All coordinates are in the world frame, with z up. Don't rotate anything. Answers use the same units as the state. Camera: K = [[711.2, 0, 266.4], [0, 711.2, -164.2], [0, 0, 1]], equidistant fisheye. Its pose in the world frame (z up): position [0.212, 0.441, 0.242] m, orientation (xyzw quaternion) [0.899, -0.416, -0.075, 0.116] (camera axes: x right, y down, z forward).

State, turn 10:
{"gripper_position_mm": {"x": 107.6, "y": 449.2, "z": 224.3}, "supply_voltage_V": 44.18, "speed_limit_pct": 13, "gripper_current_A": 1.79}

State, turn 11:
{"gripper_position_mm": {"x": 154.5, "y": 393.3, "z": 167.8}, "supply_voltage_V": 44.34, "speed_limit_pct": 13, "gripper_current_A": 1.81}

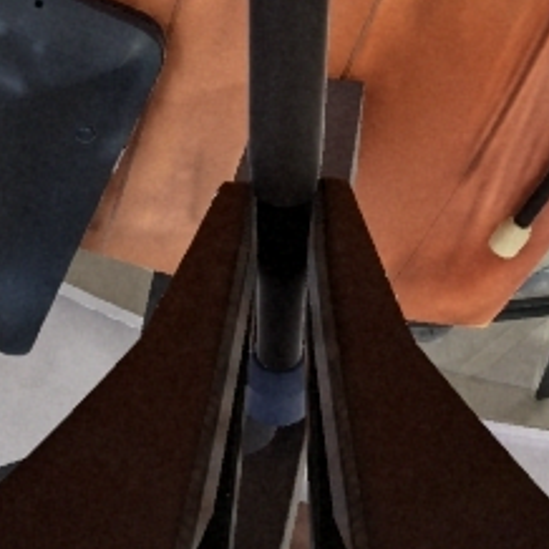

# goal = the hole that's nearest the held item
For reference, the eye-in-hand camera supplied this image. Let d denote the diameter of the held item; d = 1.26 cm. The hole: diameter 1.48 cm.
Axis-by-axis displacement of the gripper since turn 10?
{"x": 46.9, "y": -55.9, "z": -56.5}
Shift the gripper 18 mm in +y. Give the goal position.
{"x": 154.5, "y": 411.3, "z": 167.8}
